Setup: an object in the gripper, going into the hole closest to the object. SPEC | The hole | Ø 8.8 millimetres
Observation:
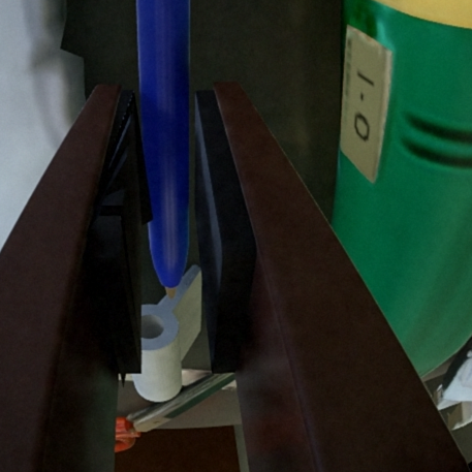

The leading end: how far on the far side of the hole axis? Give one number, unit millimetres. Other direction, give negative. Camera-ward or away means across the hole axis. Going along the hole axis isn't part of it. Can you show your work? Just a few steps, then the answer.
Leading end at [171, 299], hole at [149, 326]
Gap along the axis ≈ 20.2 mm
Pushed straight in, it lands at [174, 340]
Its miss has a component of 15.7 px toward the camera
Scale that way ≈ 2.83 px/mm
Offset = 15.7 / 2.83 = 5.5 mm
Answer: -5.5
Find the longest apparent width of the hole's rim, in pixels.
31
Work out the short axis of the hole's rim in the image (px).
24
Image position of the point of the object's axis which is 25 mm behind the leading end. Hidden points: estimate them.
[168, 228]
